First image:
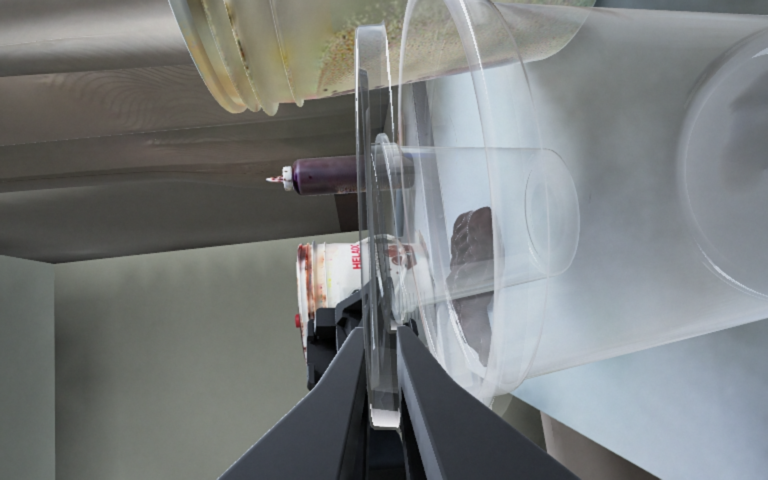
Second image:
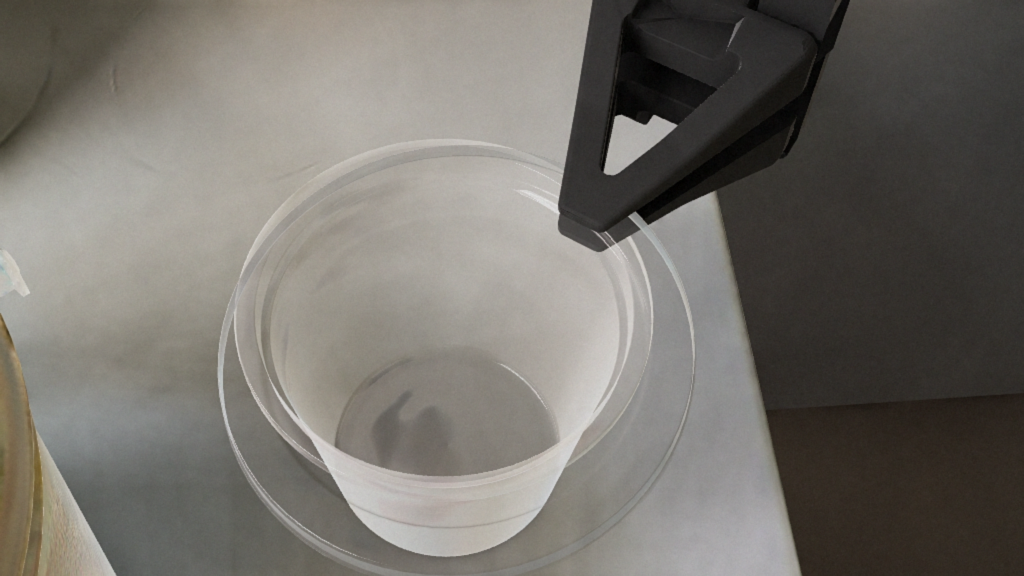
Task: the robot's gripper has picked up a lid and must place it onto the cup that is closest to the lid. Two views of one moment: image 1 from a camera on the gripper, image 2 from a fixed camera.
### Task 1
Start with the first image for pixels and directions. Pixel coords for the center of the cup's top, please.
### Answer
(430, 204)
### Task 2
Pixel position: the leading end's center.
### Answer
(388, 228)
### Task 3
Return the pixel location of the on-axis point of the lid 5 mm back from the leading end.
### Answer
(373, 229)
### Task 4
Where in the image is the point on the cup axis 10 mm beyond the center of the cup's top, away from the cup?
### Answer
(395, 208)
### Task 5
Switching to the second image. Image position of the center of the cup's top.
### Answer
(446, 297)
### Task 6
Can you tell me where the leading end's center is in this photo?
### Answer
(457, 347)
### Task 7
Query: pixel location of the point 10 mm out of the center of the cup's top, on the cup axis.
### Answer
(445, 278)
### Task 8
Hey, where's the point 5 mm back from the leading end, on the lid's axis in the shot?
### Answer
(456, 339)
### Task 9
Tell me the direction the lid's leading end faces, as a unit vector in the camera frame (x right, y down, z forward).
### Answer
[0.03, 0.49, 0.87]
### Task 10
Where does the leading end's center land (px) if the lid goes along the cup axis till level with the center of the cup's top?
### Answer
(457, 366)
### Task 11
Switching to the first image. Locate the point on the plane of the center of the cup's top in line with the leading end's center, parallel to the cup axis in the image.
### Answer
(420, 225)
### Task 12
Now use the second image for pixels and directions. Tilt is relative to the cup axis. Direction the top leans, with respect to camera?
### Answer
Toward the camera.
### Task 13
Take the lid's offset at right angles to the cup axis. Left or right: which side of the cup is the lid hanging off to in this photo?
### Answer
right
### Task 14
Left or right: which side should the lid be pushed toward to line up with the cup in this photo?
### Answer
left
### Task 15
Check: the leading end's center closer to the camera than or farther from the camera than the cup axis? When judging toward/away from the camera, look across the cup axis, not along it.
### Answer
closer
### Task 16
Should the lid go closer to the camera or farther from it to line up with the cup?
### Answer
Farther
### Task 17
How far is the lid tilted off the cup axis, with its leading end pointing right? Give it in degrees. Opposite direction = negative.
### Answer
4
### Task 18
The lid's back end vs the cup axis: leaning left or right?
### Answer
left
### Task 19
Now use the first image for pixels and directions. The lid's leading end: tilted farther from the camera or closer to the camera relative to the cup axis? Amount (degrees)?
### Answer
4 degrees closer
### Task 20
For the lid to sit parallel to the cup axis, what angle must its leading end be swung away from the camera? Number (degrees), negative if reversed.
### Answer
4
